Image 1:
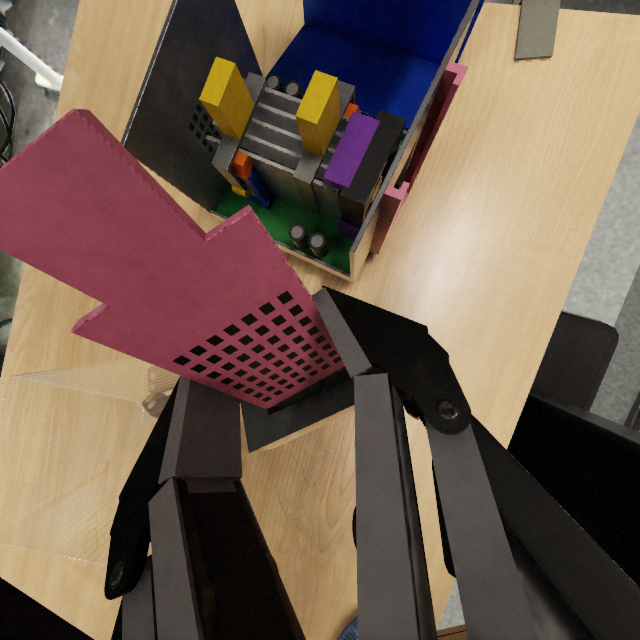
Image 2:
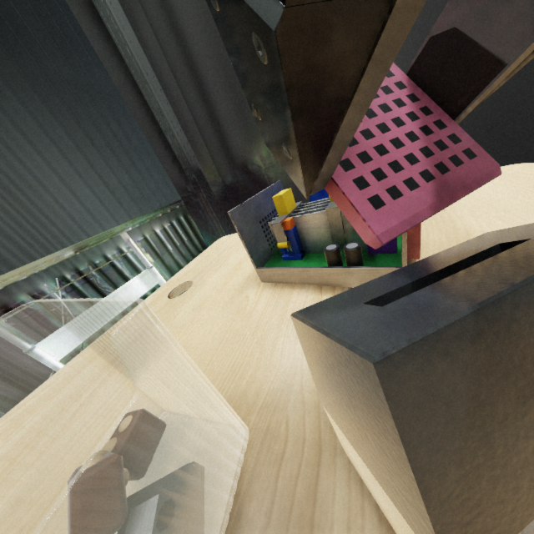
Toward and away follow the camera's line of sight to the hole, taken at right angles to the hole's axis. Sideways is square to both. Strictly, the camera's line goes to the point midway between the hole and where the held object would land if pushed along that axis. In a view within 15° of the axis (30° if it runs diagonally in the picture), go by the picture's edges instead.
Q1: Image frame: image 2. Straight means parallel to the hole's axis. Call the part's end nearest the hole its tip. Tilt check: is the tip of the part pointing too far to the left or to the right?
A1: right
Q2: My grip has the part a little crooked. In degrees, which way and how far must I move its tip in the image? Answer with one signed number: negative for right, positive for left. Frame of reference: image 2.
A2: 15°
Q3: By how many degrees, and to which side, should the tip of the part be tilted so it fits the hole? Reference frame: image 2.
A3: 15° to the left
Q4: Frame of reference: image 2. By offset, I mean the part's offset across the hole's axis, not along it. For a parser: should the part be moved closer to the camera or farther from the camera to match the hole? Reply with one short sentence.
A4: It should be moved closer to the camera.
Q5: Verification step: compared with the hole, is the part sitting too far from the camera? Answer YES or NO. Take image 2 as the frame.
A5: YES
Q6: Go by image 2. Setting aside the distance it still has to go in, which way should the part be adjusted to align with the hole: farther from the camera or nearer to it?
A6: Nearer
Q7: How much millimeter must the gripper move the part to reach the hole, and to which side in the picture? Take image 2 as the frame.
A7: 3.4 mm to the left
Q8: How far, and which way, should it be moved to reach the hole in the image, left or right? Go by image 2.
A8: 3.4 mm left
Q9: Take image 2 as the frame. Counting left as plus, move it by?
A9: 3.4 mm
